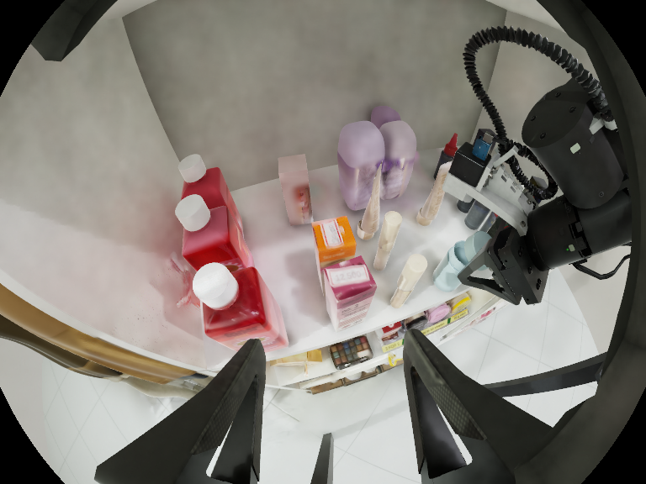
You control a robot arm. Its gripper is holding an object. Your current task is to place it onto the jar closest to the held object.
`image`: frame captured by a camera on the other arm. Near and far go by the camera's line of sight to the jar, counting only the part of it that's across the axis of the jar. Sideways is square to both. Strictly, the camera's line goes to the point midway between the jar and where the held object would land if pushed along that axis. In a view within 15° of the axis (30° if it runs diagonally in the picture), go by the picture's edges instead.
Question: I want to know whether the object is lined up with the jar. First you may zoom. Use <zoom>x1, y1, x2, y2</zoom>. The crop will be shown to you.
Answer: <zoom>430, 220, 530, 320</zoom>
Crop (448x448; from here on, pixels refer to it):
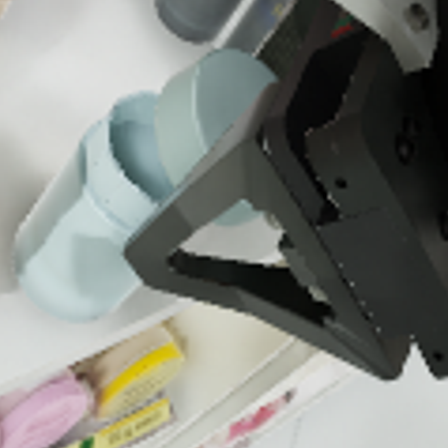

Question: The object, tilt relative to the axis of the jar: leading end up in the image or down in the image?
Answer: up

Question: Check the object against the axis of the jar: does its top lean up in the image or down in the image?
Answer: down

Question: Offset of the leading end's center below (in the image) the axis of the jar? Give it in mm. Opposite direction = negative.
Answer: 10

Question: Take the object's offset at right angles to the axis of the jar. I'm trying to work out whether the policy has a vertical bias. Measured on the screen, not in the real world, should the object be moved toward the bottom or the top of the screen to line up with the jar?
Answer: Top
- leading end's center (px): (210, 148)
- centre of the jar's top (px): (164, 148)
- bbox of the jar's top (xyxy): [104, 90, 221, 209]
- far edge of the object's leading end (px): (241, 105)
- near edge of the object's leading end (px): (175, 195)
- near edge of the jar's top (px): (130, 188)
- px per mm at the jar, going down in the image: 3.8
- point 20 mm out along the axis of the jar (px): (197, 104)
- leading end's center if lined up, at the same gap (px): (179, 127)
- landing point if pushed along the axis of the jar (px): (194, 168)
